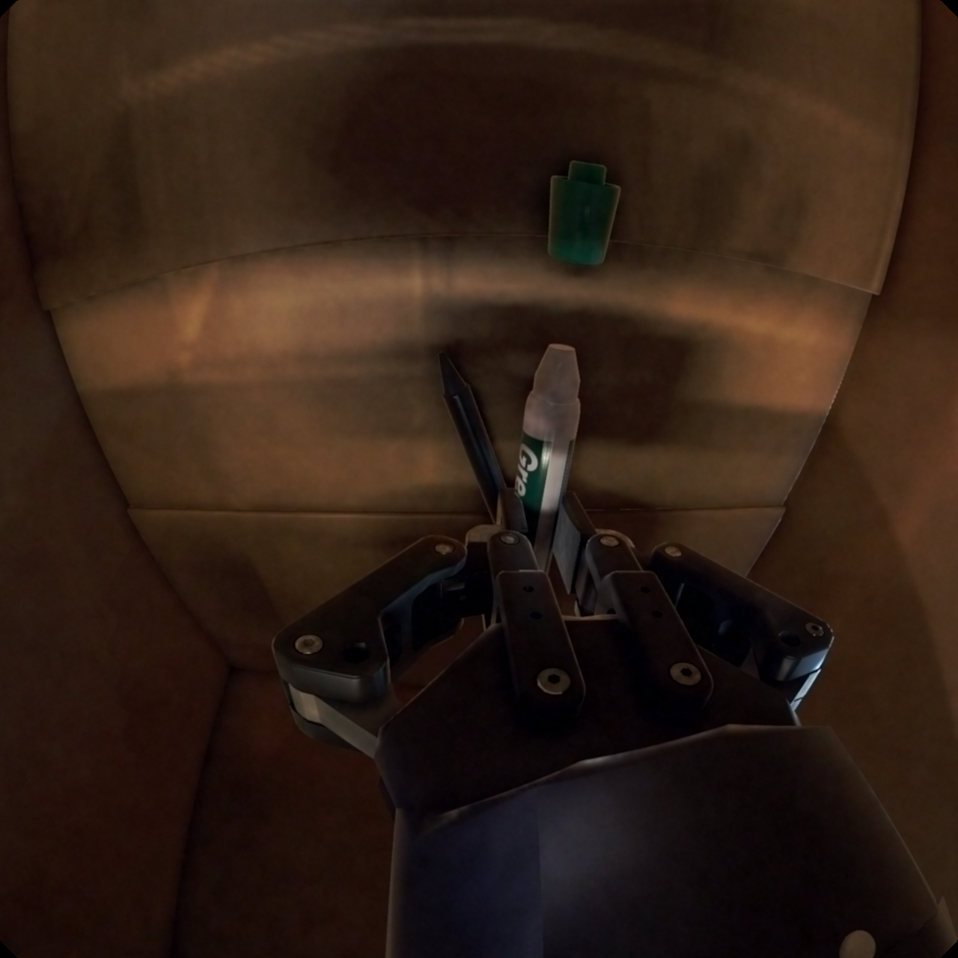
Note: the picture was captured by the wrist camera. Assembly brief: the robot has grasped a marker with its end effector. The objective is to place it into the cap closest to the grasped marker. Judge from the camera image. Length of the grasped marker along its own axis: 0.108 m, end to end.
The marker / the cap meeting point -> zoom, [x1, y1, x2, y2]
[380, 200, 700, 520]
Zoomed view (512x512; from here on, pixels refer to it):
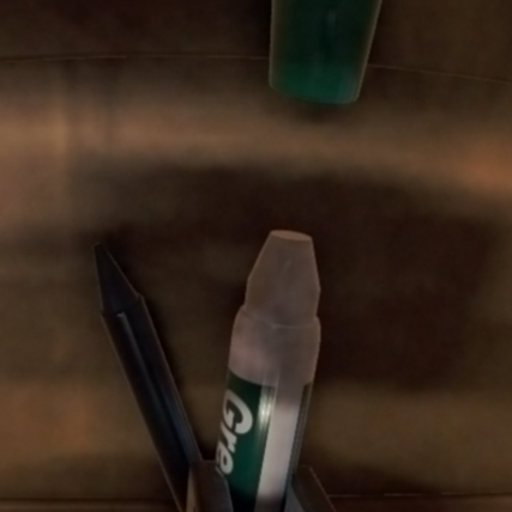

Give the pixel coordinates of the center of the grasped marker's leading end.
(291, 235)

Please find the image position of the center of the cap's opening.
(313, 90)

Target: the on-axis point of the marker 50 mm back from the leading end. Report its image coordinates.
(256, 458)

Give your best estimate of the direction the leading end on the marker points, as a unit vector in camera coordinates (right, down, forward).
[0.08, -0.87, -0.48]

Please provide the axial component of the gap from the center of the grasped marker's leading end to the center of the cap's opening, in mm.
29 mm

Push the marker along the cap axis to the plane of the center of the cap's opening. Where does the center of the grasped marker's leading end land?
(313, 94)

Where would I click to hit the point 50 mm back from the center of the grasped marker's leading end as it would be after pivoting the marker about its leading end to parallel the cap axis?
(256, 430)

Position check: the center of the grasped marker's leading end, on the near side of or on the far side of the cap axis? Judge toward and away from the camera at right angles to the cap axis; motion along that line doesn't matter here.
Near side

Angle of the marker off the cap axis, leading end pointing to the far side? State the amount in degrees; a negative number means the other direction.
13

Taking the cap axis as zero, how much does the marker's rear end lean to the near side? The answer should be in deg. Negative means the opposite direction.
13

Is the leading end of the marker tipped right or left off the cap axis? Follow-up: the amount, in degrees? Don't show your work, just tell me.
Left, 1 deg

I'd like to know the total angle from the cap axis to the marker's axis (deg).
13 deg

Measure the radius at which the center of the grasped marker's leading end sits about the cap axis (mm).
3 mm
